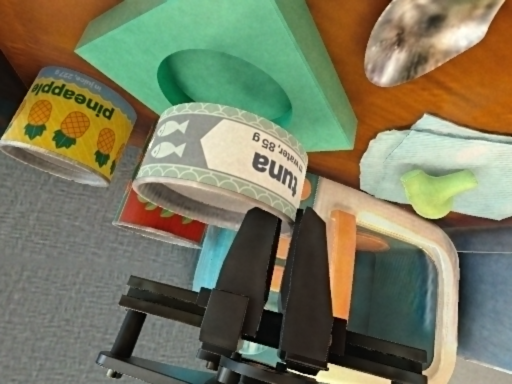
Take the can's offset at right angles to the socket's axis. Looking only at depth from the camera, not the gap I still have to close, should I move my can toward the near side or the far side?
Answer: Toward the far side.
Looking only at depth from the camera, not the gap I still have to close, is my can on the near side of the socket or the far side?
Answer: It's on the near side.
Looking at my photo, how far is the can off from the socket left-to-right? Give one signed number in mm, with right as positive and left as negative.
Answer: +9.9 mm
